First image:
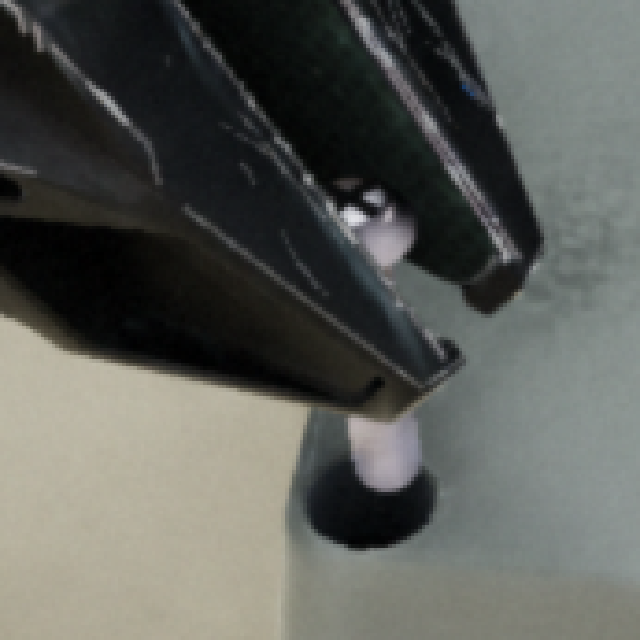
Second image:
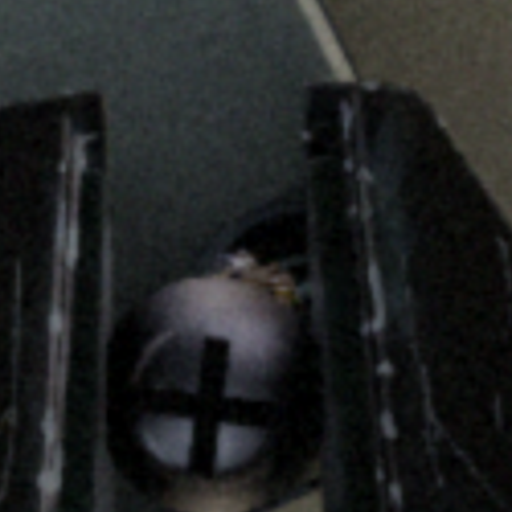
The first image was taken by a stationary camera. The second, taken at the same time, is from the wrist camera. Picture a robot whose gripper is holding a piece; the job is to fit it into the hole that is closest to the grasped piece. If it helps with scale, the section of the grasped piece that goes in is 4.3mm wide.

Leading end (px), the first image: (389, 473)
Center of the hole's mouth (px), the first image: (371, 496)
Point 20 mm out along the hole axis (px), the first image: (376, 288)
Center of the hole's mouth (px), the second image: (294, 310)
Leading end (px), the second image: (245, 305)
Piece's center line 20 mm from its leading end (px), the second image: (216, 387)
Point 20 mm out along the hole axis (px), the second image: (267, 303)
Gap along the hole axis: 0.7 mm
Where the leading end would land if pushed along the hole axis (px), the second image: (246, 305)
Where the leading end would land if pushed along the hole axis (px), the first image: (389, 480)
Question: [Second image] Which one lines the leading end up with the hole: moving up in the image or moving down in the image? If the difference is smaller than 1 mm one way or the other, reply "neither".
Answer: neither
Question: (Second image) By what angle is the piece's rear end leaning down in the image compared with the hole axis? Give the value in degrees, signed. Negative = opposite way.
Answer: +8
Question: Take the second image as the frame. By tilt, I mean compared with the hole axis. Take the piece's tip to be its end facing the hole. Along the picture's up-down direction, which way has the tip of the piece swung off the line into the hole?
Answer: Upward
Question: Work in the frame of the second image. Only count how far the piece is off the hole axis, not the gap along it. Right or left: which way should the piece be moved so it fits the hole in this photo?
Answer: right
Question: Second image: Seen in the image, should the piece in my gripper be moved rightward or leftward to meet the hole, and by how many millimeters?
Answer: Rightward, 1.8 mm
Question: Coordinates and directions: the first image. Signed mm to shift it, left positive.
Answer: 1.1 mm
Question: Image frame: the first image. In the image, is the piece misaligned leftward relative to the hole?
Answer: No
